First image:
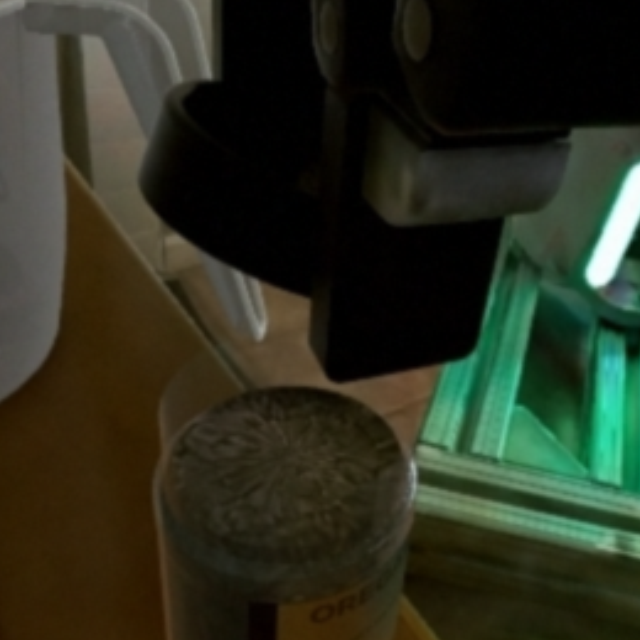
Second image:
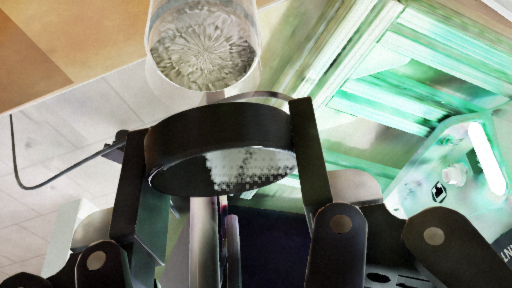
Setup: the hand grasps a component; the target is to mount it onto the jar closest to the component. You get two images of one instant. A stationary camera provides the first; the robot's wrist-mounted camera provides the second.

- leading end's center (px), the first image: [298, 226]
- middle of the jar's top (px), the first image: [291, 457]
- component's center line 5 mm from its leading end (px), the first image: [311, 196]
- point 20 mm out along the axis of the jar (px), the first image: [294, 364]
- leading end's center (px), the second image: [220, 137]
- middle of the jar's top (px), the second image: [204, 53]
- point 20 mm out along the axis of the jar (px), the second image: [204, 89]
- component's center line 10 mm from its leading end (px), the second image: [225, 168]
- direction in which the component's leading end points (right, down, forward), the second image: [-0.16, -0.92, 0.36]
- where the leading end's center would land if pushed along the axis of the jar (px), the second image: [217, 53]
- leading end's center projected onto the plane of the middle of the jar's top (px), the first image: [290, 437]
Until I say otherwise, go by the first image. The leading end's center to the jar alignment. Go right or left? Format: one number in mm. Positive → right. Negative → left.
0
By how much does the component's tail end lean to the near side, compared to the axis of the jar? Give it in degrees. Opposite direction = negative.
-7
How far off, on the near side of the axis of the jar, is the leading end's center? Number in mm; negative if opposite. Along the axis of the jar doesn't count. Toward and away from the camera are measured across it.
-5
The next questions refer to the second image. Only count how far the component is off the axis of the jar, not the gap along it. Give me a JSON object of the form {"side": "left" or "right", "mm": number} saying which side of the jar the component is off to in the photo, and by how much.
{"side": "right", "mm": 5}
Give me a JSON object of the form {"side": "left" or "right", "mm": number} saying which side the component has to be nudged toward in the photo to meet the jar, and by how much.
{"side": "left", "mm": 5}
